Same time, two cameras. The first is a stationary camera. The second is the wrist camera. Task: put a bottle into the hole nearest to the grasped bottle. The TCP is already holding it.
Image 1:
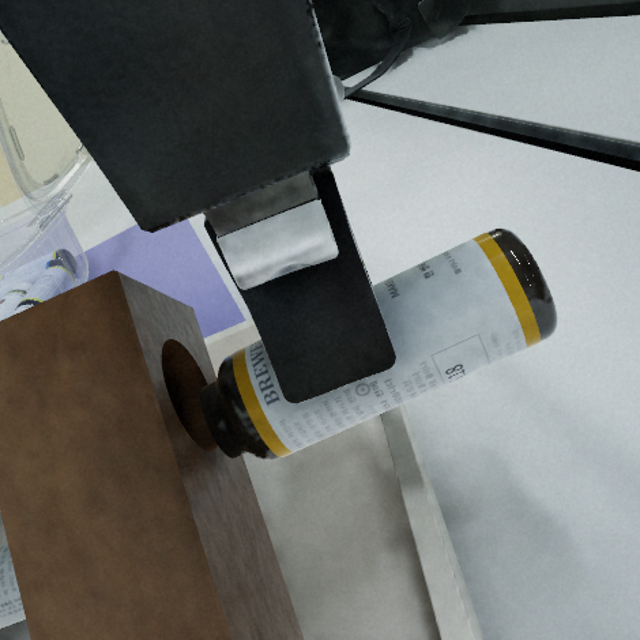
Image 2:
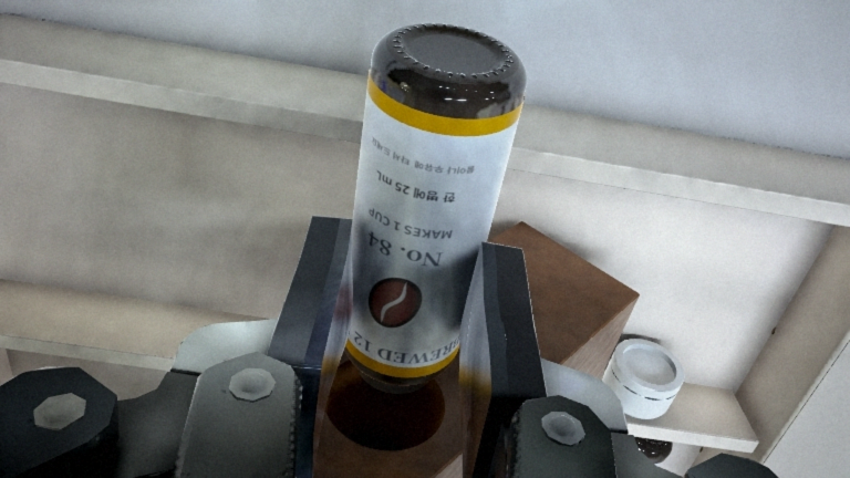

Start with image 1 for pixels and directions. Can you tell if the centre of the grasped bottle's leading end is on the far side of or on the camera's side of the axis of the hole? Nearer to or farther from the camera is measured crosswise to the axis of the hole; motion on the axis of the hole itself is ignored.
far side
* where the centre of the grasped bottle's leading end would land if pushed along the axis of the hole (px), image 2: [393, 370]
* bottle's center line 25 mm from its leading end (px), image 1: [328, 372]
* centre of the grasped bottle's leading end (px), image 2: [395, 362]
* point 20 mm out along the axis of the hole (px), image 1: [280, 357]
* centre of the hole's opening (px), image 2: [384, 399]
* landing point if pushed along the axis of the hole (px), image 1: [209, 426]
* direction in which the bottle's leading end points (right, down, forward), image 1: [-0.89, 0.43, 0.14]
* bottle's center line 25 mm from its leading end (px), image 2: [411, 272]
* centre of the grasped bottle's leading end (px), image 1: [219, 422]
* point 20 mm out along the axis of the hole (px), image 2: [400, 326]
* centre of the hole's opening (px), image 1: [191, 394]

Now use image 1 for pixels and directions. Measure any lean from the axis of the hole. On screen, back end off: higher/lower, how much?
Higher, 3°

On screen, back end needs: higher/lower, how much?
Lower, 3°

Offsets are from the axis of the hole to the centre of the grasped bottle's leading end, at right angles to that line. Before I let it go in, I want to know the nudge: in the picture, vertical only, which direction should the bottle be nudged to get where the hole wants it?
Up

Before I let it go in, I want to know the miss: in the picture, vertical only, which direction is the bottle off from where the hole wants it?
Down
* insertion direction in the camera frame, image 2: [-0.18, 0.79, 0.59]
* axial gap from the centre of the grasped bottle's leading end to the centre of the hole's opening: 2.4 mm

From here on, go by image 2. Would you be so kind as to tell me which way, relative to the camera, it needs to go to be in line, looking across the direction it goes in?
Toward the camera

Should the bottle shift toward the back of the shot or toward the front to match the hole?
Toward the front
